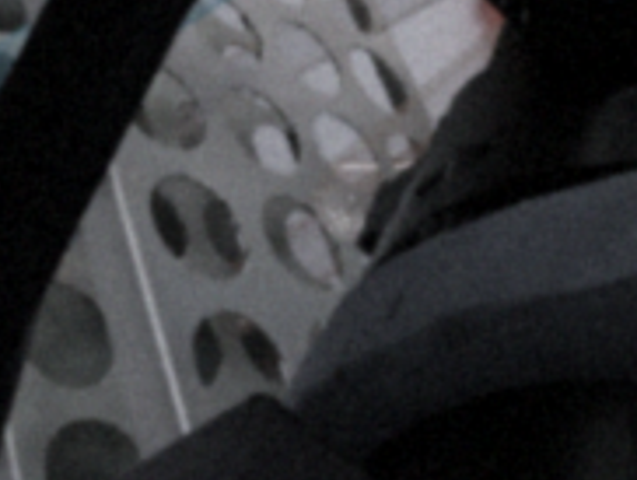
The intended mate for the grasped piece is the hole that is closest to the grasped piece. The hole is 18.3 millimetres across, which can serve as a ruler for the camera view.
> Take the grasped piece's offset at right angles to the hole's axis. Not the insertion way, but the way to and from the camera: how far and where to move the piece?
5.4 mm closer to the camera
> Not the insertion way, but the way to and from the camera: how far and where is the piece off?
5.4 mm too far from the camera
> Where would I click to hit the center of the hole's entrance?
[304, 242]
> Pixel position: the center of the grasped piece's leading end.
[327, 222]
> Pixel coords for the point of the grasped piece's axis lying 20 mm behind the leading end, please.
[412, 152]
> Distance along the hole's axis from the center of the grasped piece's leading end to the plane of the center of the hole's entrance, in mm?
2.4 mm
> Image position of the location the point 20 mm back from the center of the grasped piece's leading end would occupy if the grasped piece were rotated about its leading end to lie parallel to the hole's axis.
[413, 156]
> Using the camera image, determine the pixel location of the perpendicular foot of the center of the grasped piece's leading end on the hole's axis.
[315, 234]
